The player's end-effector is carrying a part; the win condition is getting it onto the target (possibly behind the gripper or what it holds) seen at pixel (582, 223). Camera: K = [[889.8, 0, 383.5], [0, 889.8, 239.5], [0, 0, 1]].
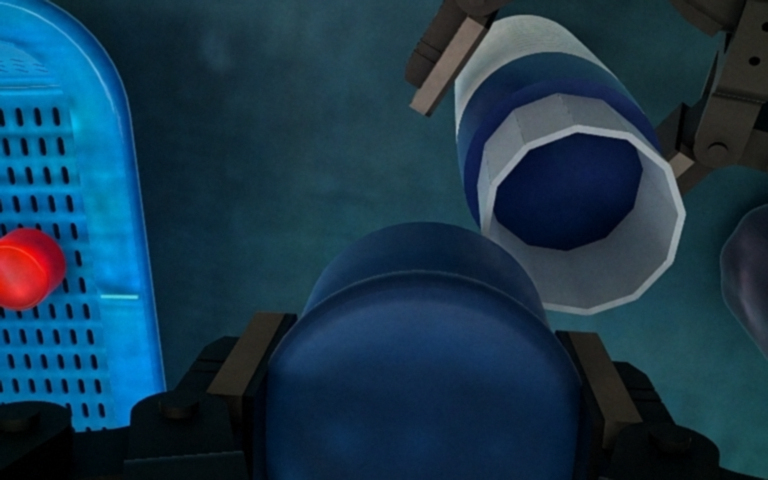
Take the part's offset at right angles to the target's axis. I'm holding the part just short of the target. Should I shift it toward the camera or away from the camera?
I should shift it toward the camera.
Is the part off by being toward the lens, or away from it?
Away from the lens, 11 mm.
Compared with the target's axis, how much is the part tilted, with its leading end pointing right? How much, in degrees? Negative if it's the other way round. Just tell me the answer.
-1
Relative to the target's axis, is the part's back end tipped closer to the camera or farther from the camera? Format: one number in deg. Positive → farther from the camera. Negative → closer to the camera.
-2
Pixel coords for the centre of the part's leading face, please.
[424, 338]
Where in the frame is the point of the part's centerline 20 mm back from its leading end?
[422, 387]
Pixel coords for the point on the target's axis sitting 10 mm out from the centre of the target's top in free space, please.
[589, 240]
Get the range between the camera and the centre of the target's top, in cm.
17.9 cm
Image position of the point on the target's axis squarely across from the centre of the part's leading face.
[596, 257]
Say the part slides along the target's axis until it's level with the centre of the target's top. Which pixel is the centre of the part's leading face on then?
[427, 298]
